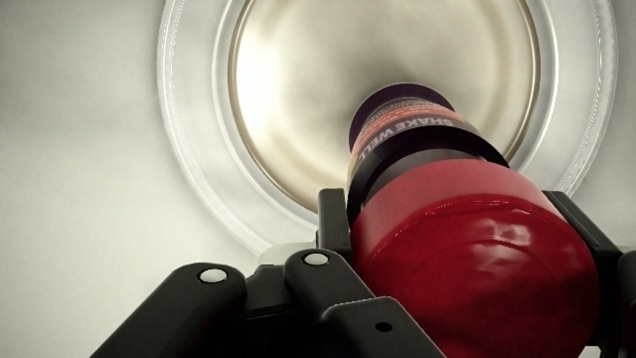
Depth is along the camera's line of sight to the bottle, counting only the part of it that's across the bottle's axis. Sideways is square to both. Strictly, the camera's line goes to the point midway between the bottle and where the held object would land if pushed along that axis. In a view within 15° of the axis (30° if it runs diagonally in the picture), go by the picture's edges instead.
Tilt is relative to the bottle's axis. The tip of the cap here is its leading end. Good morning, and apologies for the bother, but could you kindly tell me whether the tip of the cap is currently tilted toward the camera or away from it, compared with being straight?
Toward
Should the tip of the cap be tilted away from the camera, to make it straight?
Yes
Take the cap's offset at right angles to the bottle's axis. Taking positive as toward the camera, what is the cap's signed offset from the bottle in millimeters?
+3.0 mm
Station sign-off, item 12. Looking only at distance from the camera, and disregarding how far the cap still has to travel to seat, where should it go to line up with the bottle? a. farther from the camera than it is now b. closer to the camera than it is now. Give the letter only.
a
